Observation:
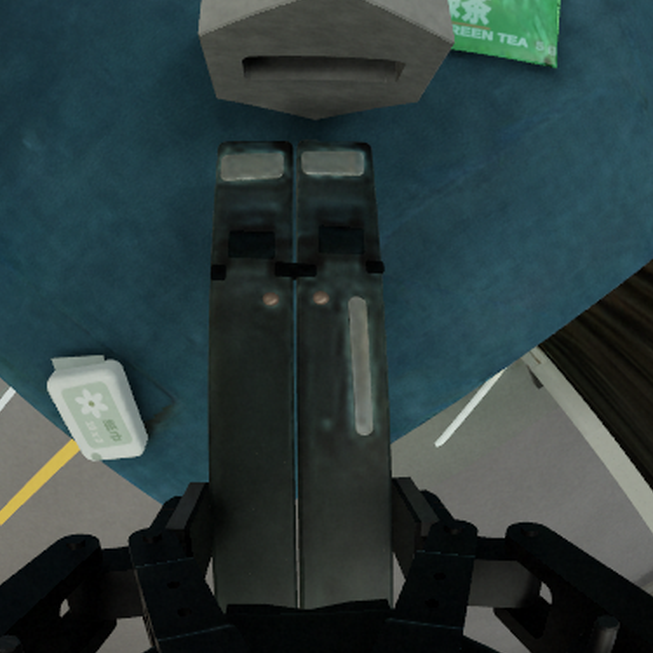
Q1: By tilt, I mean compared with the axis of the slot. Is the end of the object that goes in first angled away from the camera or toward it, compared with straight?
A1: away

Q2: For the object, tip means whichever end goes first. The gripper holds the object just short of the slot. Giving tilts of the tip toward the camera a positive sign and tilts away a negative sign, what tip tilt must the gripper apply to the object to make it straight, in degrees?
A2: +14°

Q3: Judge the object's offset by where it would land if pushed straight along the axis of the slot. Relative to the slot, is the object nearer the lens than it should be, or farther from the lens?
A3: Farther

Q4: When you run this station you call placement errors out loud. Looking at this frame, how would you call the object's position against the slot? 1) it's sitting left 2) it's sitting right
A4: 1

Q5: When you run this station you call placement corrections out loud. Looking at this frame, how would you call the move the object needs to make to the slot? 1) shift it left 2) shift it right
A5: 2

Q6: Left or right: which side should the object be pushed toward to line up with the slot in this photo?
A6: right
